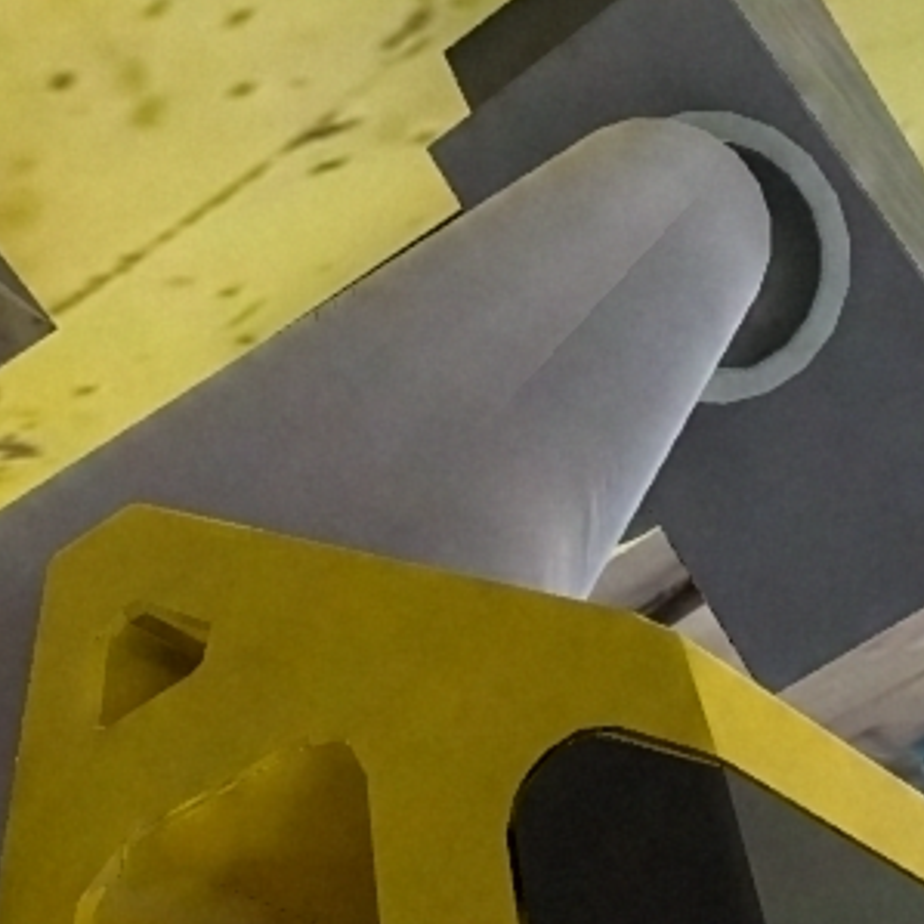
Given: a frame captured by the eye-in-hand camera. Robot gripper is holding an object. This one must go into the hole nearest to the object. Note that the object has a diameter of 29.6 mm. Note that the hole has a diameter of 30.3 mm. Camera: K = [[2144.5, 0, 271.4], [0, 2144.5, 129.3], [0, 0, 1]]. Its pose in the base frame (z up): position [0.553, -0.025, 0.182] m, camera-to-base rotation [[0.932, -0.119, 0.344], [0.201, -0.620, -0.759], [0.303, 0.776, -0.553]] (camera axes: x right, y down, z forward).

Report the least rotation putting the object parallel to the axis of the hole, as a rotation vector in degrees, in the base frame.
[-7, -12, 5]

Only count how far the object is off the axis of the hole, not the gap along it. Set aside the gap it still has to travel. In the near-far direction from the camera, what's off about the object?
It's too far from the camera.

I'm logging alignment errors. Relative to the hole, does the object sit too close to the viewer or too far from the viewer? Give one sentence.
It sits too far from the viewer.

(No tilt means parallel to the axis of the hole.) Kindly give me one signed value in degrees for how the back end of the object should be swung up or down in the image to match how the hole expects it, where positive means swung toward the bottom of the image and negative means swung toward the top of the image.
-9°

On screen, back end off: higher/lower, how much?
Lower, 9°

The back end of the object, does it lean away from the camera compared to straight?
No

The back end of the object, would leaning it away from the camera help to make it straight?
Yes

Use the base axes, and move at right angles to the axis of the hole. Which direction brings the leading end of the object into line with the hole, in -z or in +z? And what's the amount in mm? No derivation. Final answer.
+z, 5 mm
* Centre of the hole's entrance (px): x=704, y=256
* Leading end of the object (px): x=651, y=234
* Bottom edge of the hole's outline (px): x=711, y=376
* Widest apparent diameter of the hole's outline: 236 px
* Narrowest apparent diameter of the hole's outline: 224 px
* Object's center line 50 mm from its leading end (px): x=582, y=307
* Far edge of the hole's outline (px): x=593, y=260
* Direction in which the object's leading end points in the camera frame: [0.31, -0.11, 0.94]
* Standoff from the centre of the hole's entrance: 6 mm
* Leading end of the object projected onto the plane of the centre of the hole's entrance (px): x=669, y=233
